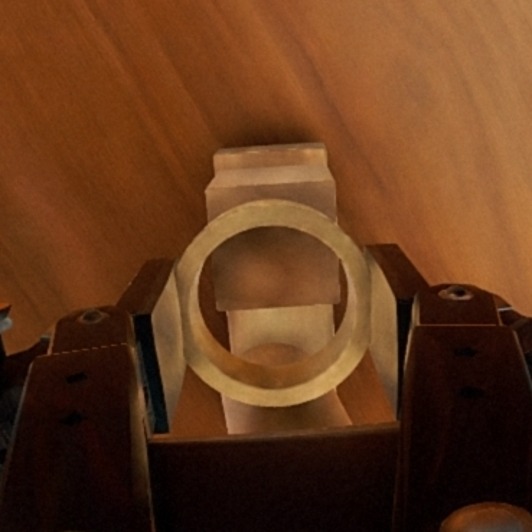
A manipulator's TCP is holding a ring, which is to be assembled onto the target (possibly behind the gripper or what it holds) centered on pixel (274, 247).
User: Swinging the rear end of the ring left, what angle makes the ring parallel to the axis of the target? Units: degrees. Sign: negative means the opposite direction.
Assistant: 0
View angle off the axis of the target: 15°
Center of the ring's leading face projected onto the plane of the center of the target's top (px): x=273, y=285

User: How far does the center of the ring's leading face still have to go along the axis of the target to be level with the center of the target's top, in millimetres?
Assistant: Unclear from nearly end-on: about 0 to 16 mm. A look from the side would help.
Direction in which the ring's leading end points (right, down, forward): [-0.07, -0.18, 0.98]

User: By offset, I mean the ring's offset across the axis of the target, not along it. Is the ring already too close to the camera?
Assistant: No

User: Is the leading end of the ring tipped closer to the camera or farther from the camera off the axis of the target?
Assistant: Farther
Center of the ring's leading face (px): x=272, y=293
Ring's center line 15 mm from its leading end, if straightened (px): x=272, y=318
